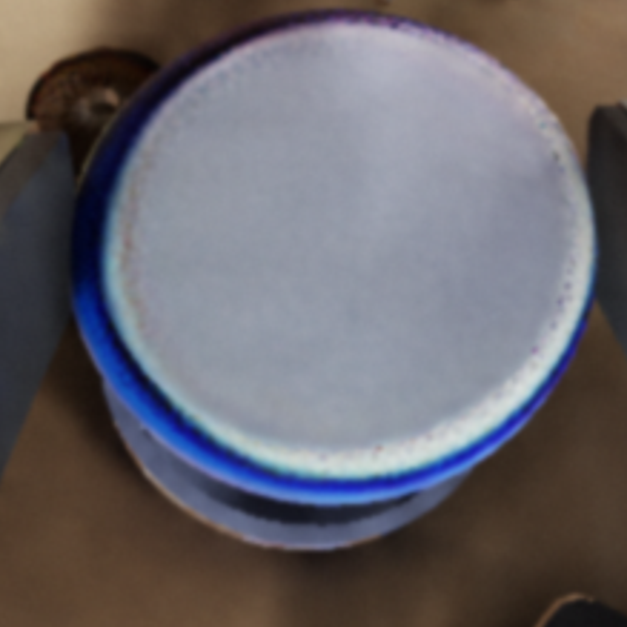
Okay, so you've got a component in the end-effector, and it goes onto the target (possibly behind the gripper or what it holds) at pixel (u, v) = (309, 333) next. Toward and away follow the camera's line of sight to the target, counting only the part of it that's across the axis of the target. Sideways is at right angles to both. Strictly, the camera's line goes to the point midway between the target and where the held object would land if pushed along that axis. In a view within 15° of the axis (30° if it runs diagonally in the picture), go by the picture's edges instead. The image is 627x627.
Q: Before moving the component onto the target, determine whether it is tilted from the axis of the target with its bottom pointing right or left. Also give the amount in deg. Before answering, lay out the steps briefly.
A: Bottom at (332,247)
10 mm back along its center line: (330,195)
If it were straight, that would be at (353,195)
The difference has a component of 21.1 px left
At about 12.53 px/mm, that's 21.1 / 12.53 = 1.7 mm
Its top leans asin(1.7 / 10) = 10° that way, so its bottom points right
Answer: 10 degrees right

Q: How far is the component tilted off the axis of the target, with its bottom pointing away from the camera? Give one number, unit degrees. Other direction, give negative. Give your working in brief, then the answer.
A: Bottom at (332,247)
10 mm back along its center line: (330,195)
If it were straight, that would be at (353,195)
The difference has a component of 7.0 px towards the camera
At about 10.91 px/mm, that's 7.0 / 10.91 = 0.6 mm
Its top leans asin(0.6 / 10) = 3° that way, so its bottom points away from the camera
Answer: +3

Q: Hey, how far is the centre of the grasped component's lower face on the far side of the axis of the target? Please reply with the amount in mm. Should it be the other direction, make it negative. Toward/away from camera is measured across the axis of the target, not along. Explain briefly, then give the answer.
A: Bottom at (332,247), target at (309,333)
Gap along the axis ≈ 16.3 mm
Pushed straight on, it lands at (307,309)
Its miss has a component of 20.9 px away from the camera
Scale that way ≈ 8.8 px/mm
Offset = 20.9 / 8.8 = 2.4 mm
Answer: +2.4
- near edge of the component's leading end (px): (235,487)
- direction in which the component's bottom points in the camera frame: [-0.01, 0.47, 0.88]
